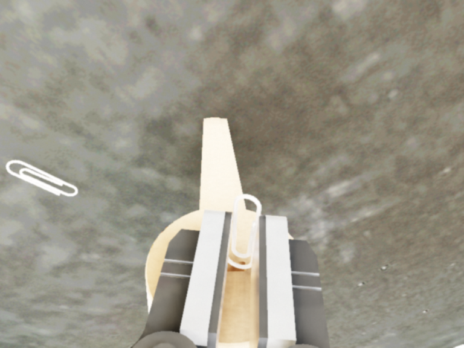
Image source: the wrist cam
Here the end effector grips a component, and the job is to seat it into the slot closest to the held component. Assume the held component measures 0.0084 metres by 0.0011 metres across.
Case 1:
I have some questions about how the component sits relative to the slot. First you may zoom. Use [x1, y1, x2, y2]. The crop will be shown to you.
[200, 200, 300, 300]
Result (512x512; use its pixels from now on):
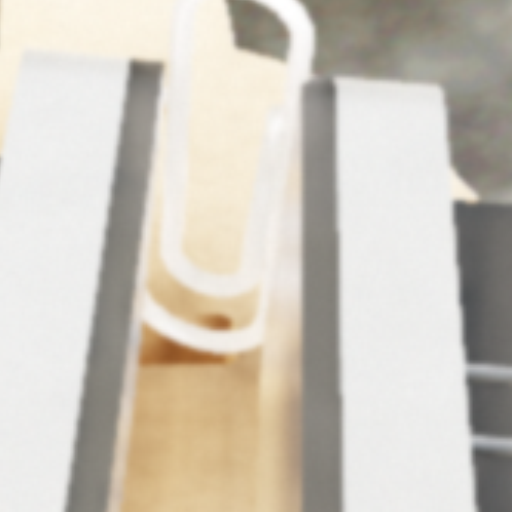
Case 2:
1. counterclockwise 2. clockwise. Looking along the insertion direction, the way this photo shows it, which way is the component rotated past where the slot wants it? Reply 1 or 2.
2
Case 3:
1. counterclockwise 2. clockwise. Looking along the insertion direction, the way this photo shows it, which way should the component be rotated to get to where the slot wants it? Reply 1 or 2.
1
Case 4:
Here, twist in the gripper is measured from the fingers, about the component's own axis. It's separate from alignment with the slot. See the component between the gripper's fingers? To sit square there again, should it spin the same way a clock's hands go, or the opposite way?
It should spin the opposite way to a clock's hands, by 13°.
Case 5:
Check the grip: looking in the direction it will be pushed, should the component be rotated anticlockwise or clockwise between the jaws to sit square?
It should be rotated anticlockwise between the jaws.
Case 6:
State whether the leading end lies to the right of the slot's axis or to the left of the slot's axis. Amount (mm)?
2.8 mm right
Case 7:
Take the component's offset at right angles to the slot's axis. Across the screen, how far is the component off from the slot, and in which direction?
2.8 mm to the right
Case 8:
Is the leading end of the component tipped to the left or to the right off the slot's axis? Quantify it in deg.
1 degree right
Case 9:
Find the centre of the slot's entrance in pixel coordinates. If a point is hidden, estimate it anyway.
[142, 340]
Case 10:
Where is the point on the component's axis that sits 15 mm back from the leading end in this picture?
[215, 169]
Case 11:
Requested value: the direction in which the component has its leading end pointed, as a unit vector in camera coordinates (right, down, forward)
[-0.06, 0.71, 0.70]
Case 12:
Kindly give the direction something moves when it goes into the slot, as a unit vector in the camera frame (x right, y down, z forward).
[-0.08, 0.71, 0.70]
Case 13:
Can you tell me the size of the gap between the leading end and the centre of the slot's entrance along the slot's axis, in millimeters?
0.8
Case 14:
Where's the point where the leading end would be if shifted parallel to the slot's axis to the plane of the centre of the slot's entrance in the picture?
[194, 352]
